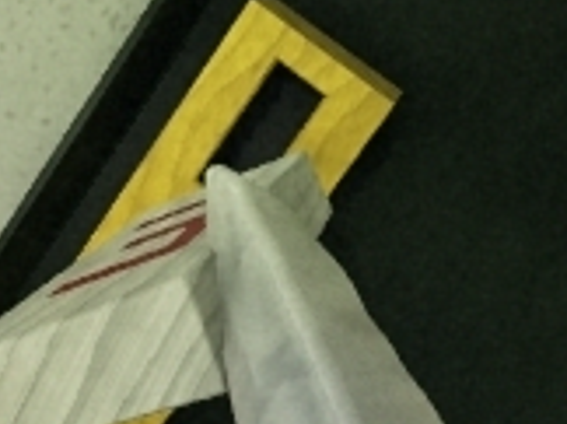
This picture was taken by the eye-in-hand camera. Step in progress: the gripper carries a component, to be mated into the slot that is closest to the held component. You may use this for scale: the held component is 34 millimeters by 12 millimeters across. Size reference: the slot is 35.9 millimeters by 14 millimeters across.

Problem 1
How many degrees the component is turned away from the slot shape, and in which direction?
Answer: 30.8° clockwise
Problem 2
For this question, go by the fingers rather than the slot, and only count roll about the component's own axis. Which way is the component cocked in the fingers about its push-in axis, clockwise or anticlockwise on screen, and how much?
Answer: clockwise, 13.5°
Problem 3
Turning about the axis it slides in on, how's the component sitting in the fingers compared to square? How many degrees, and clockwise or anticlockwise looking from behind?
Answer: 13.5 degrees clockwise
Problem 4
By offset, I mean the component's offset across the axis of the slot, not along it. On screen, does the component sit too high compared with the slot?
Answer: No
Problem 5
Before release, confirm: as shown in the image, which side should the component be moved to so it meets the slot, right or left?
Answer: Left
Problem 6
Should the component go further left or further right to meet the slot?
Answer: left
